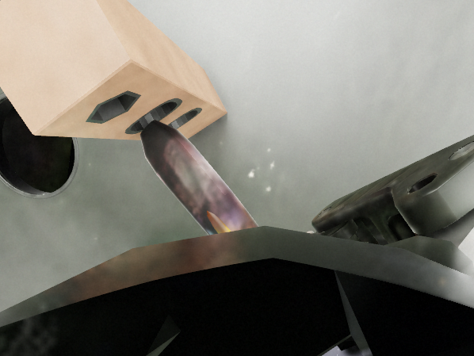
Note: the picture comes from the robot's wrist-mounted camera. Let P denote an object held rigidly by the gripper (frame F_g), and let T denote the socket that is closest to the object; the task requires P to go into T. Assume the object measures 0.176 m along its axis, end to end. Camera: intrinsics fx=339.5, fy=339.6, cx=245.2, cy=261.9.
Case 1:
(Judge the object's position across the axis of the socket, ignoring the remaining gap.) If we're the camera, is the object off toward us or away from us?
away from us

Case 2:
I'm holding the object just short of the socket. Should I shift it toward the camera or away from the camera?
I should shift it toward the camera.

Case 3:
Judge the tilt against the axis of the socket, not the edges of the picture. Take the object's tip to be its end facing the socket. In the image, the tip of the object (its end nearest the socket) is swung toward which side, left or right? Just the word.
left

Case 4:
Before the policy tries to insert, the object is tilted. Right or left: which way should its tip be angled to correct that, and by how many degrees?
Right, 7.4 degrees

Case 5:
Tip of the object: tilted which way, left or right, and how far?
7.4° to the left

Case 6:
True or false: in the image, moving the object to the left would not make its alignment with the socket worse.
False

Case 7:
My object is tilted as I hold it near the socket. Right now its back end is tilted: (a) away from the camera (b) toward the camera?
b
